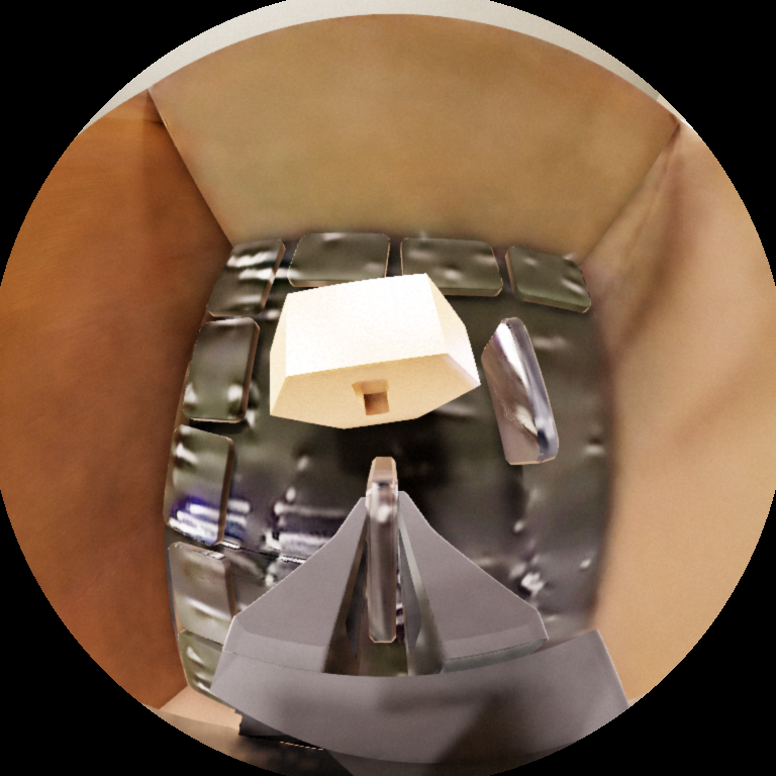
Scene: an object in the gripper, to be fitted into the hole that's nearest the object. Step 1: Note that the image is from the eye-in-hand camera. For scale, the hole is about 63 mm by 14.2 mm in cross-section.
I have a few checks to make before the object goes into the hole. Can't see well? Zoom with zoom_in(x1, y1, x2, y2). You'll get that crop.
zoom_in(170, 180, 630, 640)
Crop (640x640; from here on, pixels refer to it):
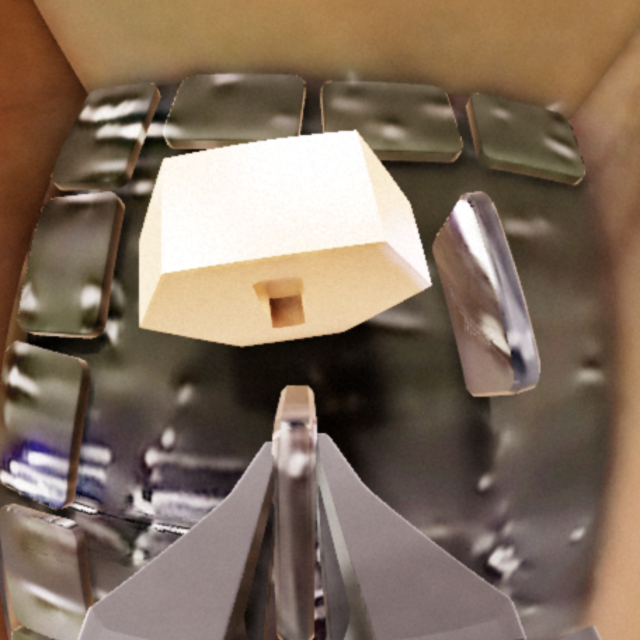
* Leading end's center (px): (296,397)
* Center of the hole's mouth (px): (284,308)
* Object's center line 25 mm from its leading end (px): (296,467)
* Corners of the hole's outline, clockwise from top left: (251,282), (304,275), (305,324), (272,328)
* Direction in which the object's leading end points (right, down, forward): [0.00, -1.00, 0.05]
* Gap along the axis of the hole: 30.5 mm
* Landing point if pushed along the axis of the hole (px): (284,308)
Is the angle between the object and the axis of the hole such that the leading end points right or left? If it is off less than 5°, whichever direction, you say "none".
Right
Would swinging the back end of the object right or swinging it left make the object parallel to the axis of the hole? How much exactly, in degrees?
8° right
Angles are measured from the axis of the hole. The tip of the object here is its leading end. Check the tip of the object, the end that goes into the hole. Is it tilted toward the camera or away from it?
Toward the camera
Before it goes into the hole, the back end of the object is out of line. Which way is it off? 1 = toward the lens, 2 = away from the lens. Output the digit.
2
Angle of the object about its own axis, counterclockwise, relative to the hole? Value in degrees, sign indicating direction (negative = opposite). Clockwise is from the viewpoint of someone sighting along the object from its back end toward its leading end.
0
